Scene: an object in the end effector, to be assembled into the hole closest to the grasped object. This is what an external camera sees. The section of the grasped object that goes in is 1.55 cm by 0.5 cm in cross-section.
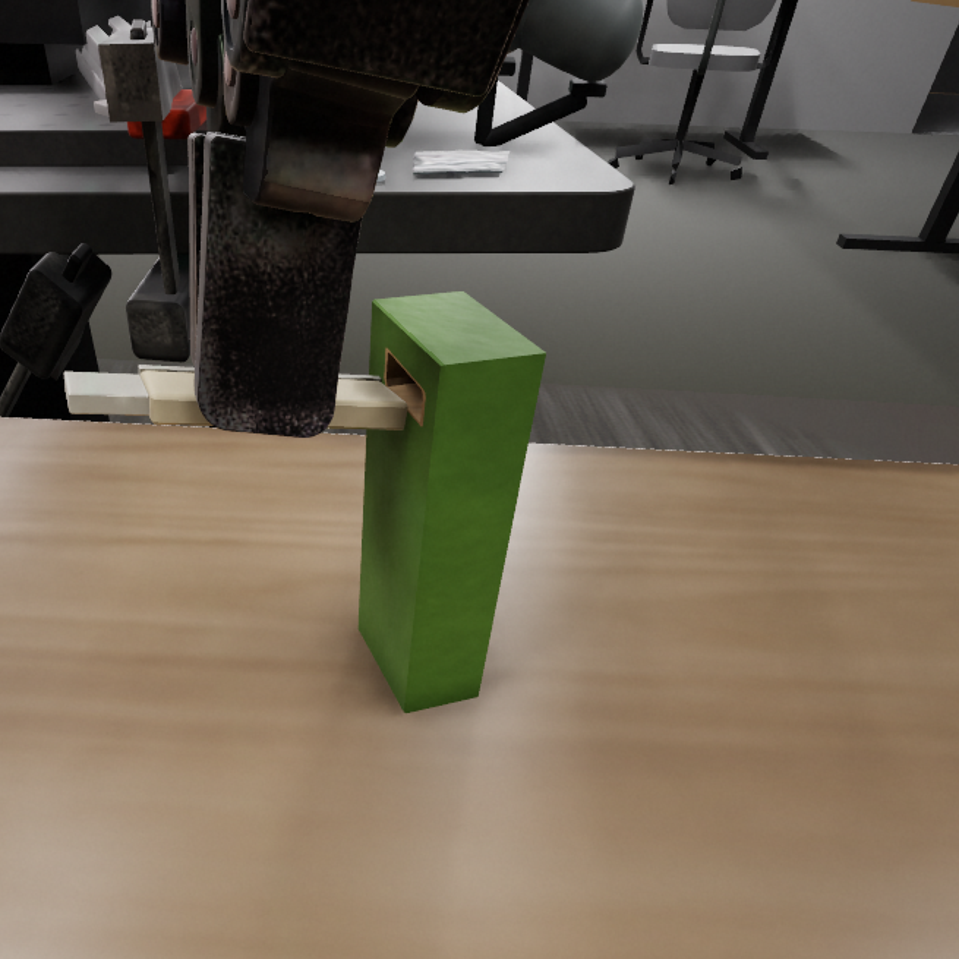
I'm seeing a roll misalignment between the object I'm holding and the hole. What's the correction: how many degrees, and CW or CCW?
6° CW
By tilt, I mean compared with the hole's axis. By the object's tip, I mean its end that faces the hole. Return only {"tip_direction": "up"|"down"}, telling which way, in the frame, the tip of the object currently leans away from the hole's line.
{"tip_direction": "down"}
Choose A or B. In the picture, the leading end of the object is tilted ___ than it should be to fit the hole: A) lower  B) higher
A
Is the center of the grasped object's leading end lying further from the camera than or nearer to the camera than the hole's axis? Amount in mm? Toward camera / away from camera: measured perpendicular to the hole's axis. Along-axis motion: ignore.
Further, 5.5 mm
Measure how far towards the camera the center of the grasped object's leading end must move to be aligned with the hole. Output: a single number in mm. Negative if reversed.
5.5
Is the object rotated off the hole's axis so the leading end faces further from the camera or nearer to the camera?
Further
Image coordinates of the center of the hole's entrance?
(403, 386)
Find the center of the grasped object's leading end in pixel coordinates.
(392, 402)
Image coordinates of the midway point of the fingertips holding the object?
(260, 408)
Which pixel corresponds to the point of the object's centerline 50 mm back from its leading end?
(103, 392)
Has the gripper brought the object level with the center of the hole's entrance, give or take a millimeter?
Yes
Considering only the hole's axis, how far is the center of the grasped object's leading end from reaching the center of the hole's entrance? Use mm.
0.3 mm
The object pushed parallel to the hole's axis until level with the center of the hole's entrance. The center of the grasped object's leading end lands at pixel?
(393, 402)
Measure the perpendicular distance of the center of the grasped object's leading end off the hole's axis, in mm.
6.0 mm
